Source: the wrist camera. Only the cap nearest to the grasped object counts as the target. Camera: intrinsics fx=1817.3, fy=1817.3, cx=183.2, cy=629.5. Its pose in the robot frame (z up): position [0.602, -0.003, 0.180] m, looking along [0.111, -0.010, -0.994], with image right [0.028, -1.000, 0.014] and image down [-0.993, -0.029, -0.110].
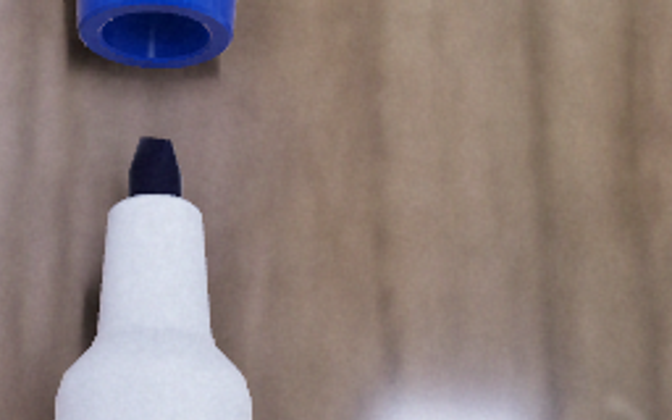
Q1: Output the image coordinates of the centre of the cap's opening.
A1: [155, 37]

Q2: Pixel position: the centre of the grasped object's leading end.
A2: [150, 131]

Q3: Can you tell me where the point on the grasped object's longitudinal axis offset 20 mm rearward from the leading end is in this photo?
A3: [148, 330]

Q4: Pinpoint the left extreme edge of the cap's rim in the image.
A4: [101, 35]

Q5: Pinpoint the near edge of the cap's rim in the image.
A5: [156, 13]

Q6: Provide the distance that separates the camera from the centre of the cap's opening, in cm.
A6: 18.8 cm

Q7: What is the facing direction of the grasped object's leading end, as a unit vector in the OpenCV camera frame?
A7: [0.00, -0.98, 0.20]

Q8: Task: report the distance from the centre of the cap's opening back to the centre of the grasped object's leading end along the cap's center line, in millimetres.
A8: 11.4 mm

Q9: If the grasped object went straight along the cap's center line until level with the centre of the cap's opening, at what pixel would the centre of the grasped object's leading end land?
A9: [153, 16]

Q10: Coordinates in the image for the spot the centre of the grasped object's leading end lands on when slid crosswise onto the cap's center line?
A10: [152, 149]

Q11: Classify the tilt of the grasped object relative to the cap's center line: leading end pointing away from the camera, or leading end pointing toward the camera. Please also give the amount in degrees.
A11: away, 5.2°

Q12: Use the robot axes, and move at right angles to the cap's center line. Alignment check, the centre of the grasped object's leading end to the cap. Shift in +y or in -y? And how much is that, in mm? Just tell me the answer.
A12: -y, 0.2 mm

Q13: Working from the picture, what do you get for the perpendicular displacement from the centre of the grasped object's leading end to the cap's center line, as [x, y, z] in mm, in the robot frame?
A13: [0.0, -0.2, -4.6]

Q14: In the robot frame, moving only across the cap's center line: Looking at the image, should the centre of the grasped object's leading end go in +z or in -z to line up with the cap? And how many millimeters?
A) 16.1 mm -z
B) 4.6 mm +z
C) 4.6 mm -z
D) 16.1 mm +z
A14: C

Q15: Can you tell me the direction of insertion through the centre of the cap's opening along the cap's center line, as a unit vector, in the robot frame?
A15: [1.00, 0.00, 0.00]

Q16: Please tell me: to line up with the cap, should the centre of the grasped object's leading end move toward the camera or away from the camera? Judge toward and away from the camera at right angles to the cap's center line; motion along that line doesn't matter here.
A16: away

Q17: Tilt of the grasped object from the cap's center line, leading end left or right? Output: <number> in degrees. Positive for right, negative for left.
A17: -1.2
